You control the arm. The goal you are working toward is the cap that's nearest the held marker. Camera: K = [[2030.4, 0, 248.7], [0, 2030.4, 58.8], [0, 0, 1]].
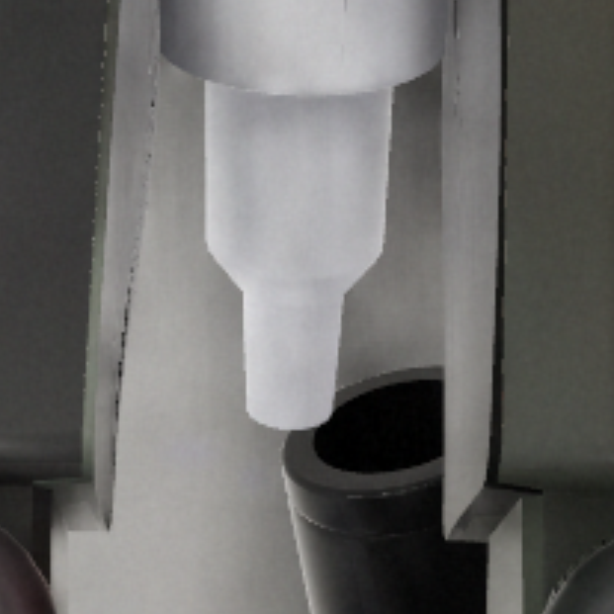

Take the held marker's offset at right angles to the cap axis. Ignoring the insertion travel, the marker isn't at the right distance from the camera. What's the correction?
Move it farther from the camera.

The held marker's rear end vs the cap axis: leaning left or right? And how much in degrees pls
right, 15°

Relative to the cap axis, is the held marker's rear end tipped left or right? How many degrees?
right, 15°
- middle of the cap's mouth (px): (398, 425)
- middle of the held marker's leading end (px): (289, 422)
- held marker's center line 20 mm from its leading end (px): (298, 115)
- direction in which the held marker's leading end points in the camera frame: [-0.02, 0.94, 0.33]
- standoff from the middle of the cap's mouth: 3.2 mm
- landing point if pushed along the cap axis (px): (302, 468)
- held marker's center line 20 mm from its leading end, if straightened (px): (205, 123)
